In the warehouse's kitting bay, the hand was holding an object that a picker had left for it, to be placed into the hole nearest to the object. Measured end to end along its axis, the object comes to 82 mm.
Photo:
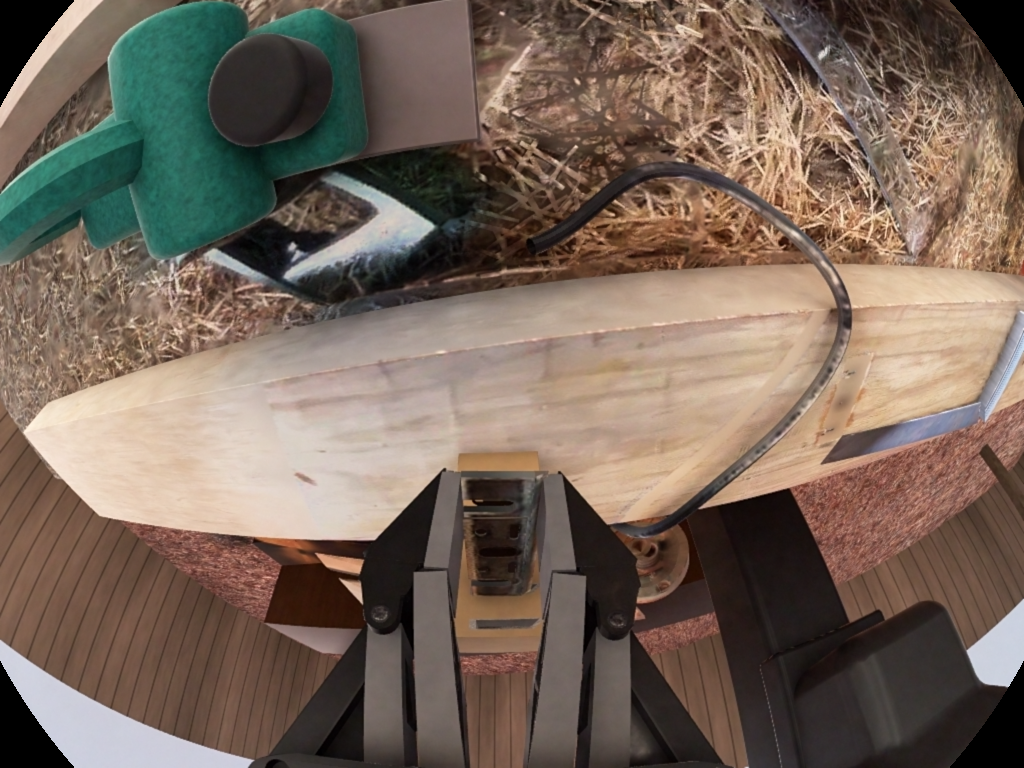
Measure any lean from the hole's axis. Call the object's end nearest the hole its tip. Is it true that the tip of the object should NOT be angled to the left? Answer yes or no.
yes

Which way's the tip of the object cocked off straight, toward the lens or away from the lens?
Toward

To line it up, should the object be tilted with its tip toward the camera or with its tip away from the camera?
Tilt it 3° with its tip away from the camera.

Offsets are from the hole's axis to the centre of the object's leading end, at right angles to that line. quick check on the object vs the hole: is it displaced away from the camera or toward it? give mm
toward the camera, 2.6 mm

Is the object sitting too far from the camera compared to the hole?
No

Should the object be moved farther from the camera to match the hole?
Yes

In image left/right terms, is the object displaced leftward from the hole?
Yes
